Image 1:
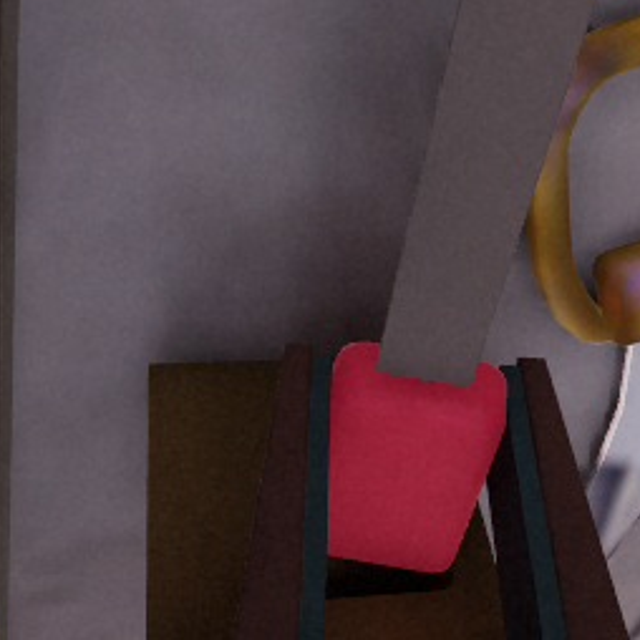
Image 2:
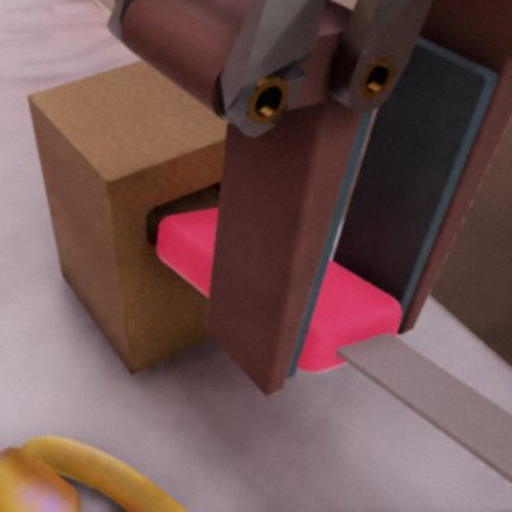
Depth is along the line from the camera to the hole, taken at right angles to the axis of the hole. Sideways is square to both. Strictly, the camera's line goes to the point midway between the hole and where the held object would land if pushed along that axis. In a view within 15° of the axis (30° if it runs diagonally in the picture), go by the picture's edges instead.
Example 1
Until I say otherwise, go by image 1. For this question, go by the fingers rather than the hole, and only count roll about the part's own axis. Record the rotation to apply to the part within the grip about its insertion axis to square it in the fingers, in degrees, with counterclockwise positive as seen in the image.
+6°
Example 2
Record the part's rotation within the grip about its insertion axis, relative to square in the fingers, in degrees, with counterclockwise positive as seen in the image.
-6°
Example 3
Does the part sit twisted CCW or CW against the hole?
It sits twisted 15° CW.
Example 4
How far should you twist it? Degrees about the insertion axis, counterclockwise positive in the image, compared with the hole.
+15
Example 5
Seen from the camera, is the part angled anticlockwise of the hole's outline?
No
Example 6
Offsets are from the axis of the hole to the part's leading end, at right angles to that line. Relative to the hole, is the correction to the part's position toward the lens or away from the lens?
Toward the lens
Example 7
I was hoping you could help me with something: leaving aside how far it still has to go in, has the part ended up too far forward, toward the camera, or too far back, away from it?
back
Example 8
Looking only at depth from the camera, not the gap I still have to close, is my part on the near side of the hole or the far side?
It's on the far side.
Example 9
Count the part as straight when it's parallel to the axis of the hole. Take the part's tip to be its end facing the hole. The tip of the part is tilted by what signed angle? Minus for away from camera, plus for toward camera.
-8°
